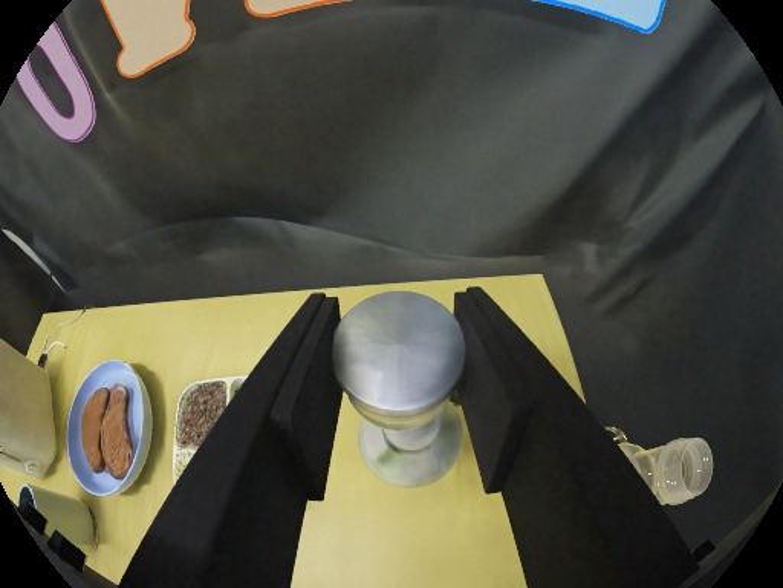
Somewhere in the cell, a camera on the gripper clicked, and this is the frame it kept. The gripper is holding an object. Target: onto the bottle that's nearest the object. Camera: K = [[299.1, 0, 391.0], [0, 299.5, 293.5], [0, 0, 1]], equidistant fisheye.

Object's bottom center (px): (399, 379)
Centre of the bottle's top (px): (411, 413)
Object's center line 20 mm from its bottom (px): (398, 349)
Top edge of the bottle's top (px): (411, 383)
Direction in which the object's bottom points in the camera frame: [0.03, 0.58, 0.82]

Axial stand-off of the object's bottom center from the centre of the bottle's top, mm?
Unclear from nearly end-on: probably 45 to 59 mm. A look from the side would settle it.
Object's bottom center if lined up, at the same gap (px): (413, 372)
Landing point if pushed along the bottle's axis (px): (402, 417)
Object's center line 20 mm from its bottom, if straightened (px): (396, 347)

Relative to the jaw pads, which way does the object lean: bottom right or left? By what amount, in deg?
0°

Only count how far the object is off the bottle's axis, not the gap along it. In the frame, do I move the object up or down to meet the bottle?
up

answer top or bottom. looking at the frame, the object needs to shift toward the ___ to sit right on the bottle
top
